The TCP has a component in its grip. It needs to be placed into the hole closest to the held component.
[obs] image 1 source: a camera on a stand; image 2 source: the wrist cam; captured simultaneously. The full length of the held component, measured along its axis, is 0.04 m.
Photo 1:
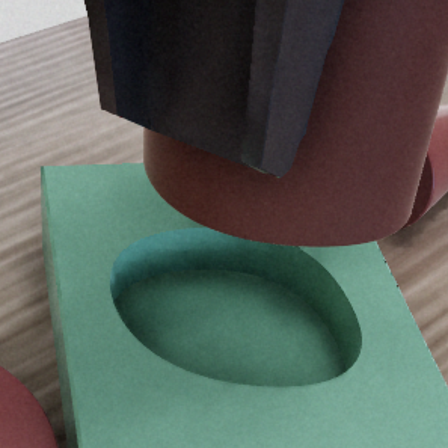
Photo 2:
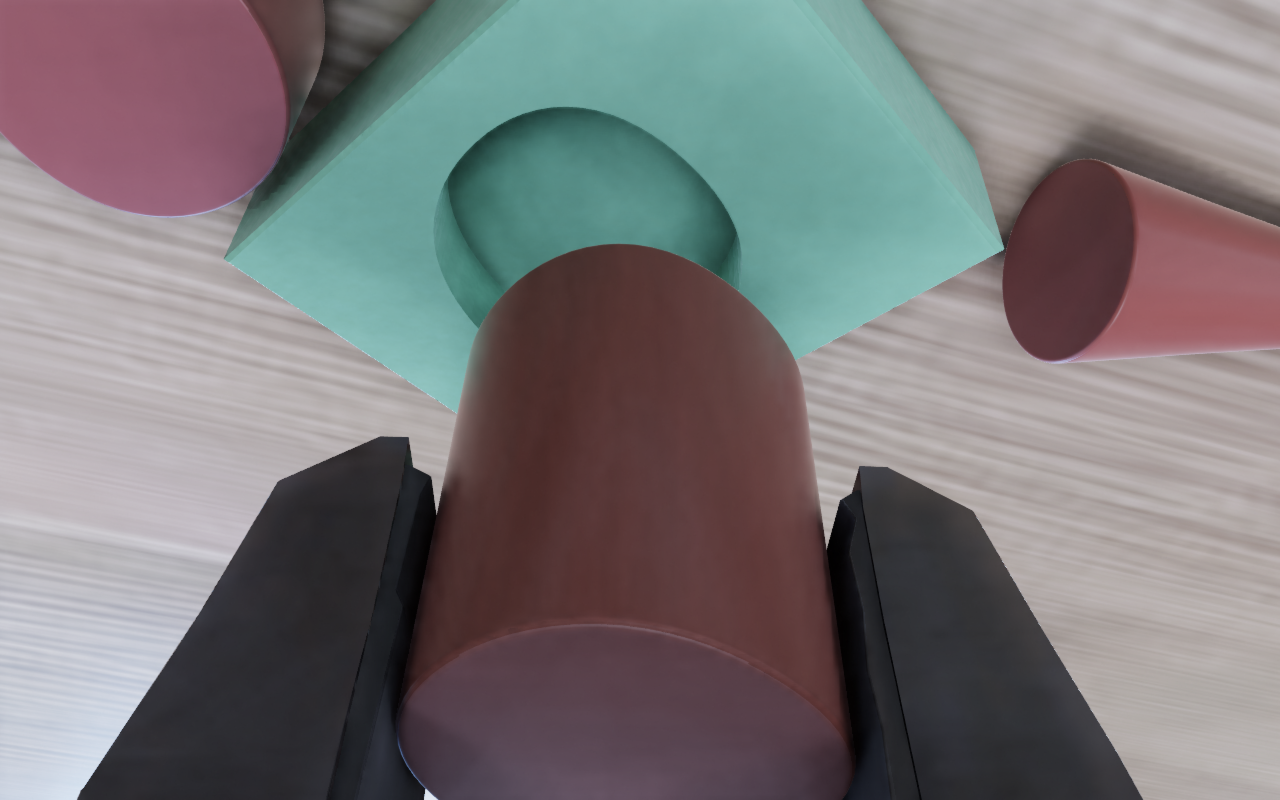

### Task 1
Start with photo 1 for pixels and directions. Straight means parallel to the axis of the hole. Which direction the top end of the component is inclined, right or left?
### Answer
It is inclined to the left.

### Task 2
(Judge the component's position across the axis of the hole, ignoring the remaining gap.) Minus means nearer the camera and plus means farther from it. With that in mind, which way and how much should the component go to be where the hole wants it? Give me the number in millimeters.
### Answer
-6 mm

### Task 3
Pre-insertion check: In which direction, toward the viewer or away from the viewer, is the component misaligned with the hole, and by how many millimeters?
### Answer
Away from the viewer, 6 mm

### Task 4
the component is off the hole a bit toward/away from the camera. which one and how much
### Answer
away, 6 mm

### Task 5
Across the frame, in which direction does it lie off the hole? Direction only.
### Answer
right

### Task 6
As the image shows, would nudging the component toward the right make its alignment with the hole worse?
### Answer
Yes

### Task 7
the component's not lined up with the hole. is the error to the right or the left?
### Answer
to the right
